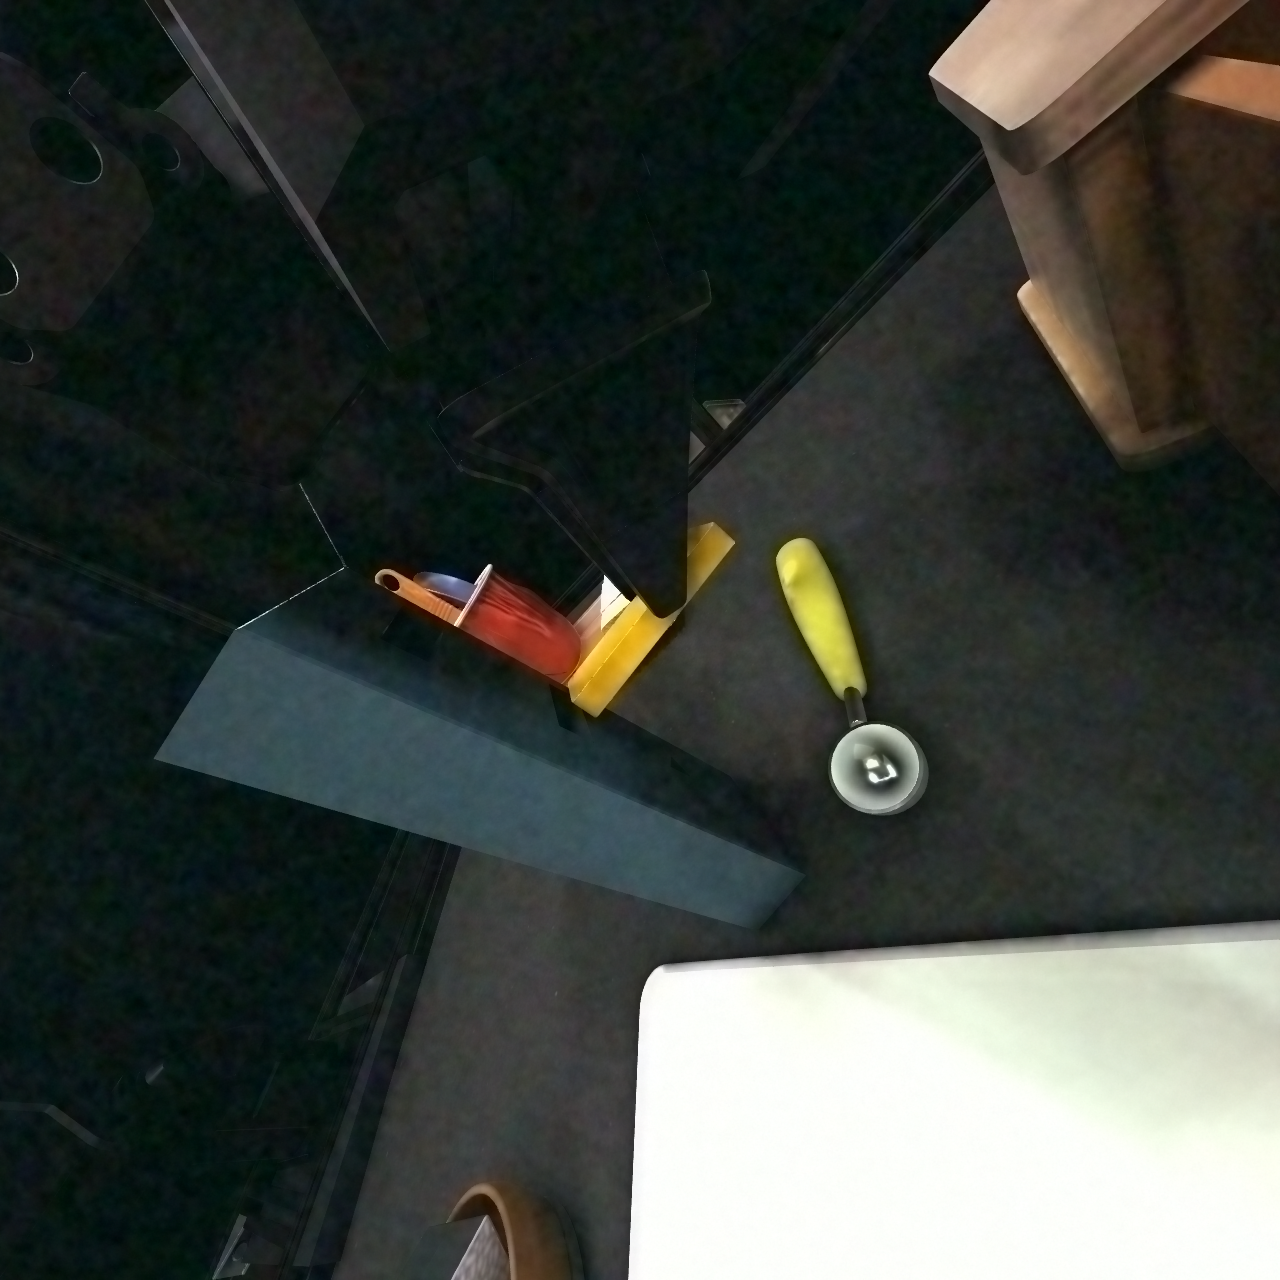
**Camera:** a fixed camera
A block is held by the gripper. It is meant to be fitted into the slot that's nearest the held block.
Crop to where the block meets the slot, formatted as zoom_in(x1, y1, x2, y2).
zoom_in(440, 440, 810, 810)
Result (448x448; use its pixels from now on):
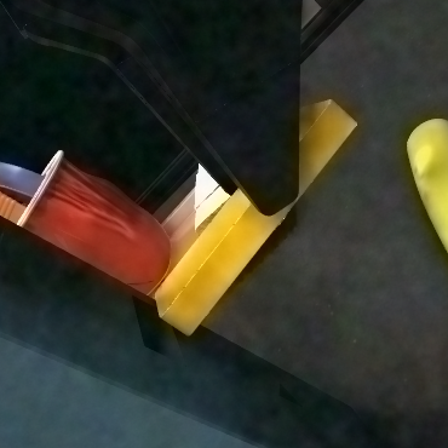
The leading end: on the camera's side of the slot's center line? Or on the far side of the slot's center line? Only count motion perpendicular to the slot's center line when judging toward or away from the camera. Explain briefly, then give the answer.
Leading end at (169, 314), slot at (157, 328)
Gap along the axis ≈ 1.5 mm
Pushed straight in, it lands at (166, 318)
Its miss has a component of 13.2 px away from the camera
Scale that way ≈ 1.17 px/mm
Offset = 13.2 / 1.17 = 11.3 mm
=> far side
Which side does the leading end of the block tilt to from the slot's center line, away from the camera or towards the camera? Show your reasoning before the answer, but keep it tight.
If it were straight, the block would be seen about 72° from end-on
It's seen about 78° from end-on
Its tail end leans 78 - 72 = 6° away from the camera, so its leading end points towards the camera
=> towards
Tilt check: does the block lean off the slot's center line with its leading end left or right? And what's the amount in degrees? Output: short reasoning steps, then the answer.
Leading end at (169, 314)
50 mm back along its center line: (275, 181)
If it were straight, that would be at (273, 177)
The difference has a component of 3.7 px right
At about 3.47 px/mm, that's 3.7 / 3.47 = 1.1 mm
Its tail end leans asin(1.1 / 50) = 1° that way, so its leading end points left
=> 1° left
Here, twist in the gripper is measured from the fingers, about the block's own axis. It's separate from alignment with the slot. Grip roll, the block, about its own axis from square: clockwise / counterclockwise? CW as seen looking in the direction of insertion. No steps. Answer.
clockwise
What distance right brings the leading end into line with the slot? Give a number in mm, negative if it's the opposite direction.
-0.6
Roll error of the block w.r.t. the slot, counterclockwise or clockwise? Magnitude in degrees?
11° clockwise
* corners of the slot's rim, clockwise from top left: (131, 294), (167, 313), (186, 366), (144, 346)
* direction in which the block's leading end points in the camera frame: [-0.62, 0.79, 0.01]
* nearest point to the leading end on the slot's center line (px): (160, 323)
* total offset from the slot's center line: 11.2 mm
